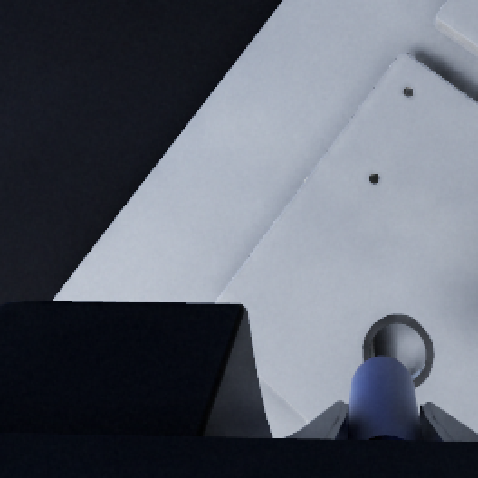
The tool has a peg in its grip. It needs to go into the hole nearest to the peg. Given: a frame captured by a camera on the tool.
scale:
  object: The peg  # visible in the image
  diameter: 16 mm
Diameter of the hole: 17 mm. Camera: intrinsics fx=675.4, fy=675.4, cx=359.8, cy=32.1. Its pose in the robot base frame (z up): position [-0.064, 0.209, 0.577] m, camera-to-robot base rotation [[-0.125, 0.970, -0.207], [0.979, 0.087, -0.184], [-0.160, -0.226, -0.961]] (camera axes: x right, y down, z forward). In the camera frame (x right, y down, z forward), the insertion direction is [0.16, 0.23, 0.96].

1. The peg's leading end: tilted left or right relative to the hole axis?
left
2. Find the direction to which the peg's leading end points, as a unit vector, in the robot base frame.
[-0.04, -0.15, -0.99]
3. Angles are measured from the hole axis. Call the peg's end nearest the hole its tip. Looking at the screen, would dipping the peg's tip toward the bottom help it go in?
Yes
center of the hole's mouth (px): x=397, y=353
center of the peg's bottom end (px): x=382, y=389
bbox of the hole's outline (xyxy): [370, 323, 426, 384]
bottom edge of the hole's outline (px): x=398, y=384
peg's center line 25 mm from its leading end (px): x=384, y=429
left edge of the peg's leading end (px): x=350, y=389
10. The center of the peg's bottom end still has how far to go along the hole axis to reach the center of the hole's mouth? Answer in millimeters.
Unclear from nearly end-on: roughly 20 to 44 mm. A side view would settle it.
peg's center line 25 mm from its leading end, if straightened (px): x=367, y=421
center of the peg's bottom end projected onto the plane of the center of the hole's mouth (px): x=397, y=355
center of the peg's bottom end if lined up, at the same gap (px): x=382, y=386
